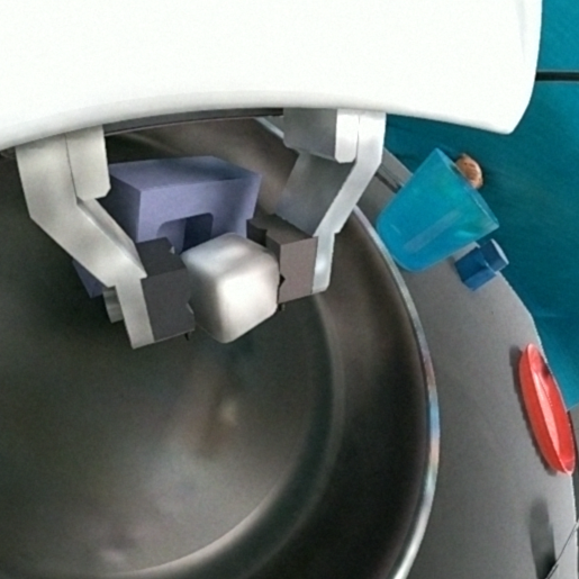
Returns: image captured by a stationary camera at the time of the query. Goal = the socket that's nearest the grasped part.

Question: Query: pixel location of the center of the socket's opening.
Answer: [183, 249]
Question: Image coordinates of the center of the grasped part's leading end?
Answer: [203, 269]
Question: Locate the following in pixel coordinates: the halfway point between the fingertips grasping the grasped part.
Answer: [225, 305]
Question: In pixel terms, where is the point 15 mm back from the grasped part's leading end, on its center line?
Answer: [245, 296]
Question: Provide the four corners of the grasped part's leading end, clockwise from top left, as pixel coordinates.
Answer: [170, 254], [229, 228], [230, 282], [178, 311]
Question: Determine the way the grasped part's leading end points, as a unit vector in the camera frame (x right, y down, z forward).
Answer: [-0.72, -0.46, 0.52]
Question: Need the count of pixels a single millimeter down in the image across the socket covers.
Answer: 3.8
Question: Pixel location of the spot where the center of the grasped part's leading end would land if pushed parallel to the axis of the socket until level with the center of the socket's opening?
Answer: [181, 254]
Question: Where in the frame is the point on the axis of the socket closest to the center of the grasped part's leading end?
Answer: [206, 264]
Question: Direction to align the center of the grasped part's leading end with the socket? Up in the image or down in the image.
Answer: Up
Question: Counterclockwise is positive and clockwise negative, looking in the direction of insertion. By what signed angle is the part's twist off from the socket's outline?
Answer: +10°
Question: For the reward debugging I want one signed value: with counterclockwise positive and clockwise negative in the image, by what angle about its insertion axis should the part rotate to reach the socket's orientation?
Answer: -10°
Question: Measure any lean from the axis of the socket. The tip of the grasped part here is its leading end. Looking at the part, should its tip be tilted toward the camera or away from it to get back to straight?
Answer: toward
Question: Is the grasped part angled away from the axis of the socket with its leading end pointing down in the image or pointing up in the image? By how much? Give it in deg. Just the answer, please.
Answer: Down, 1 degree
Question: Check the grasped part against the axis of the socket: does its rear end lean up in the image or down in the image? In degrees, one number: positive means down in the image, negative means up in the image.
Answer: -1
